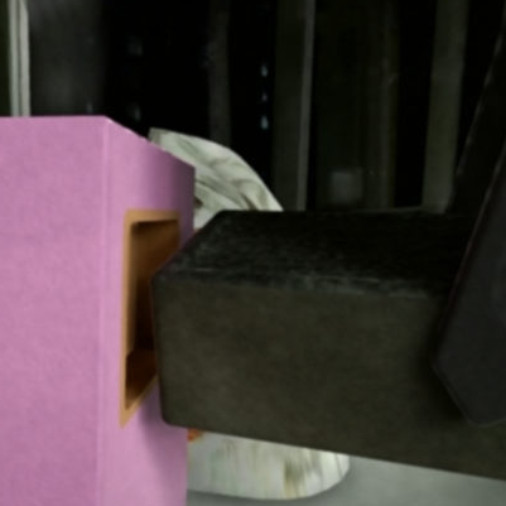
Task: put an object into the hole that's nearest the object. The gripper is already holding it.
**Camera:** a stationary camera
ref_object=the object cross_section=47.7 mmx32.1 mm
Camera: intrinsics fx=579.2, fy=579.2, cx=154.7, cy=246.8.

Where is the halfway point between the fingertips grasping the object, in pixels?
[439, 345]
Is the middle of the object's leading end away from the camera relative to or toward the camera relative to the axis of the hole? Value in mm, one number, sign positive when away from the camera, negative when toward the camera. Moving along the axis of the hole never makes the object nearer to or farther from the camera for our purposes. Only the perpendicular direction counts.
+0.1
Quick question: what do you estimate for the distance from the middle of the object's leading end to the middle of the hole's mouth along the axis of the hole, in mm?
7.8 mm
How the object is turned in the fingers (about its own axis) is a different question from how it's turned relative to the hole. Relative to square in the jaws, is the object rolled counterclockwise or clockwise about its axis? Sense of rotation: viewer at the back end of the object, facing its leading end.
Counterclockwise
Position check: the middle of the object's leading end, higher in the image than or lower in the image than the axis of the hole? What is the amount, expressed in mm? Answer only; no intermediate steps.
Lower, 0.7 mm
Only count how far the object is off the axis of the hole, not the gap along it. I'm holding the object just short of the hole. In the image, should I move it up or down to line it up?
up
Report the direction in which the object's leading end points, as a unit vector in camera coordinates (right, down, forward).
[-0.93, -0.04, 0.37]
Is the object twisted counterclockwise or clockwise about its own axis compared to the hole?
Counterclockwise
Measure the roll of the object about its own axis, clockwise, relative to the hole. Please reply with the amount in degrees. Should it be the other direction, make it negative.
-15
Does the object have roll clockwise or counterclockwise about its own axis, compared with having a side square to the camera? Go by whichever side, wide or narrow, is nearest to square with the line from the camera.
Counterclockwise
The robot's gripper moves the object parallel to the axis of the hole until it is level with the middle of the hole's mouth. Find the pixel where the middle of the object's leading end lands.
[156, 302]
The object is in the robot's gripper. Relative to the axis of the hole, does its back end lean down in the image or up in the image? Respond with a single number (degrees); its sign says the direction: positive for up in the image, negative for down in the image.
-1
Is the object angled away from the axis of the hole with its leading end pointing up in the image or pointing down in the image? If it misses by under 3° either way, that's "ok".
ok
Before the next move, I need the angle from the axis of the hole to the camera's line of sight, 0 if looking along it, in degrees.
78°
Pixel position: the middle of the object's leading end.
[190, 304]
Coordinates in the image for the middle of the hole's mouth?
[156, 299]
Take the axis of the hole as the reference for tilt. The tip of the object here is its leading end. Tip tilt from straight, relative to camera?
9° away from the camera.
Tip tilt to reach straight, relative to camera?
9° toward the camera.
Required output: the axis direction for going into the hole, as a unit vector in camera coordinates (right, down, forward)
[-0.98, -0.04, 0.21]
